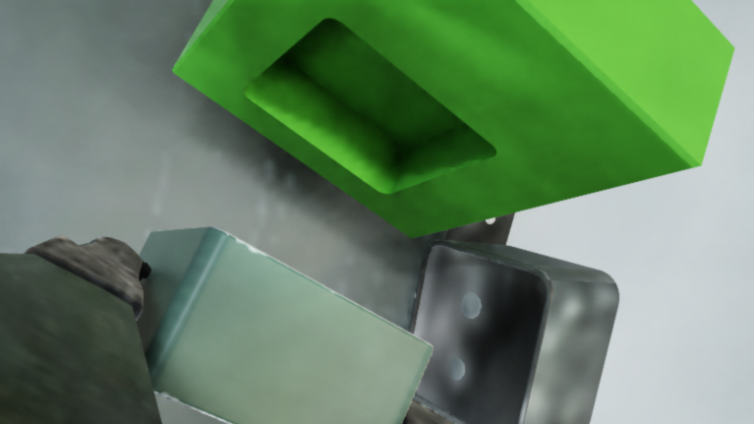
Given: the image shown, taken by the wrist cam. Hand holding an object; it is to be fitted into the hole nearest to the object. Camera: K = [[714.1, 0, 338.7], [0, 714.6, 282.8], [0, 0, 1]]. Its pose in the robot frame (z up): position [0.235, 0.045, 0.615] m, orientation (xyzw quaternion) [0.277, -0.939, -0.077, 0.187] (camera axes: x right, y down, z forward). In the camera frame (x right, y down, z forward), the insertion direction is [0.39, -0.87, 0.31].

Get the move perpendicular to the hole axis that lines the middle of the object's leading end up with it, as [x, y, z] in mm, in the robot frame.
[-4.1, 4.2, -10.2]

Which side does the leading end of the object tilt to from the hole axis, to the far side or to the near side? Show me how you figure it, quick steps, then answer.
If it were straight, the object would be seen about 74° from end-on
It's seen about 82° from end-on
Its tail end leans 82 - 74 = 8° to the far side, so its leading end points to the near side
Answer: near side

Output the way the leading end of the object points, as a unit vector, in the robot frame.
[0.06, -0.97, -0.25]

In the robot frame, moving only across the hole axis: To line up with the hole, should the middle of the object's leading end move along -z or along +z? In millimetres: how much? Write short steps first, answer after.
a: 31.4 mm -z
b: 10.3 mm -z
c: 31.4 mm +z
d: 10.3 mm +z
Move right ≈ 0.0 mm, along [-0.94, -0.13, 0.32]
Move to the far side ≈ 11.8 mm, along [-0.35, 0.36, -0.87]
z: 0.0 × 0.32 + 11.8 × -0.87 = -10.3 mm
Answer: b

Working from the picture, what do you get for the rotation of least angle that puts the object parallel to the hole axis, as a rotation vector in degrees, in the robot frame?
[8, 1, -3]

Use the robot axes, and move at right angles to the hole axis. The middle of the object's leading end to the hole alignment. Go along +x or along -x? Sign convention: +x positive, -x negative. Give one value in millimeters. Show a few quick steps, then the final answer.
Move right ≈ 0.0 mm, along [-0.94, -0.13, 0.32]
Move to the far side ≈ 11.8 mm, along [-0.35, 0.36, -0.87]
x: 0.0 × -0.94 + 11.8 × -0.35 = -4.1 mm
Answer: -4.1

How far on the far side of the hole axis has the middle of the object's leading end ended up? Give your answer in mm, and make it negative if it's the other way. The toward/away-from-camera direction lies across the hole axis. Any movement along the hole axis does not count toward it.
-11.8

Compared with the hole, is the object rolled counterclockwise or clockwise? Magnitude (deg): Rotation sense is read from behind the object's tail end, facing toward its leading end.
clockwise, 2 degrees

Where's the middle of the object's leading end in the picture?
(284, 284)

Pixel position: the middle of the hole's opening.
(362, 120)

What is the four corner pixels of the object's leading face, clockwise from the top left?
(148, 229), (215, 223), (441, 348), (328, 323)

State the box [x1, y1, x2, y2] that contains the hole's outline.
[239, 13, 502, 195]

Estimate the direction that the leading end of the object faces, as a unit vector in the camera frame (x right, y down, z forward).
[0.41, -0.90, 0.16]

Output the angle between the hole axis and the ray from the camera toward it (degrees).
59 degrees

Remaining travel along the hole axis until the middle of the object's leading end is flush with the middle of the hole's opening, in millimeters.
38.6 mm

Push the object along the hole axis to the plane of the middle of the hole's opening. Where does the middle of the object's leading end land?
(377, 88)

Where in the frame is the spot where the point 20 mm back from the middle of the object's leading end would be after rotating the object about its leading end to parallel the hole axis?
(227, 403)
